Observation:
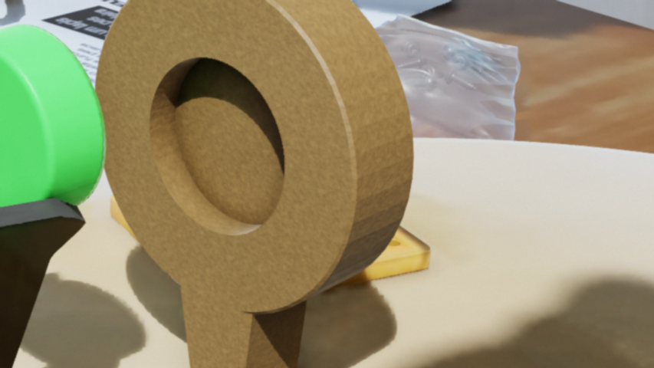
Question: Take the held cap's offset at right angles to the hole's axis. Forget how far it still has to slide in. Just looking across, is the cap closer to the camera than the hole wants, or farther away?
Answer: farther away

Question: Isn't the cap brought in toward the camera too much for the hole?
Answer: No

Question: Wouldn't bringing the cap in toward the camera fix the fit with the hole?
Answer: Yes

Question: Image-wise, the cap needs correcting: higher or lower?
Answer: Lower

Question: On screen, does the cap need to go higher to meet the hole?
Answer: No

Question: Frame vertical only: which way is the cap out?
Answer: Toward the top
